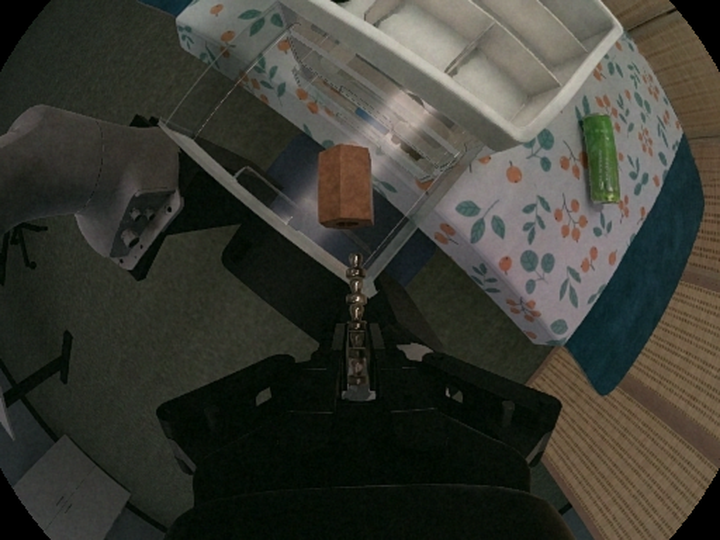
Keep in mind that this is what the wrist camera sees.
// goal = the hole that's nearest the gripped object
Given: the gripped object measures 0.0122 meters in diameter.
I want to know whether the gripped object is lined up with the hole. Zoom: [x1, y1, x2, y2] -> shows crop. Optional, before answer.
[290, 180, 450, 340]
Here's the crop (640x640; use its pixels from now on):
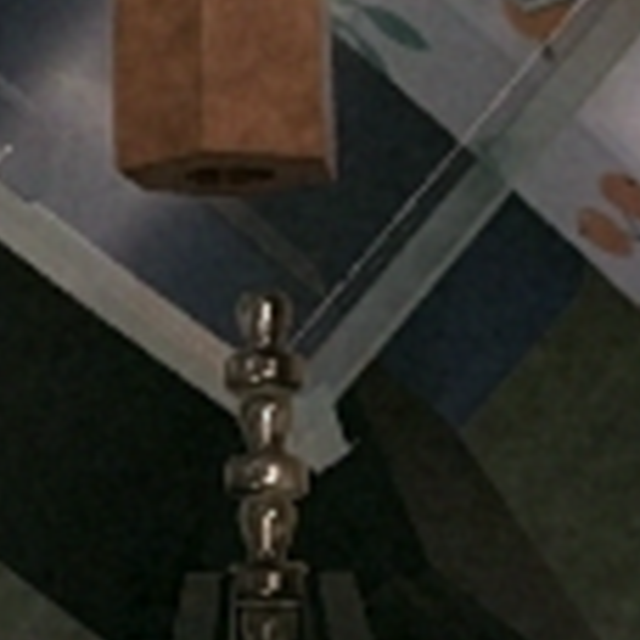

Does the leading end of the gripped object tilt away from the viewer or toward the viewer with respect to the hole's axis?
Away

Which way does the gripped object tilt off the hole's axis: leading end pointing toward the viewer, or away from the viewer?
Away

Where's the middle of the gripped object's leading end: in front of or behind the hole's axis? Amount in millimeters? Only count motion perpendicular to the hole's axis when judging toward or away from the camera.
Unclear from this view: somewhere between 14 mm in front and 4 mm behind. A closer look or another angle would help.

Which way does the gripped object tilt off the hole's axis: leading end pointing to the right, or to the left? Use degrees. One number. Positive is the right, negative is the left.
0.9

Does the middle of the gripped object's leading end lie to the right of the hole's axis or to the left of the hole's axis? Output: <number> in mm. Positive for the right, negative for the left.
5

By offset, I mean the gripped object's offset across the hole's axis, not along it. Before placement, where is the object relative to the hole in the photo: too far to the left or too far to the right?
It's too far to the right.

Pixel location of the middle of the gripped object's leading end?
(263, 294)

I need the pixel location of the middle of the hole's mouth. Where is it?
(229, 175)

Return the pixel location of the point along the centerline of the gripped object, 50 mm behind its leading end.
(269, 627)

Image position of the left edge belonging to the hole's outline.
(183, 177)

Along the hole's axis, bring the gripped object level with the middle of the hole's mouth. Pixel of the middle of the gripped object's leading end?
(260, 169)

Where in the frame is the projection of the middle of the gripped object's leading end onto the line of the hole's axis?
(232, 298)
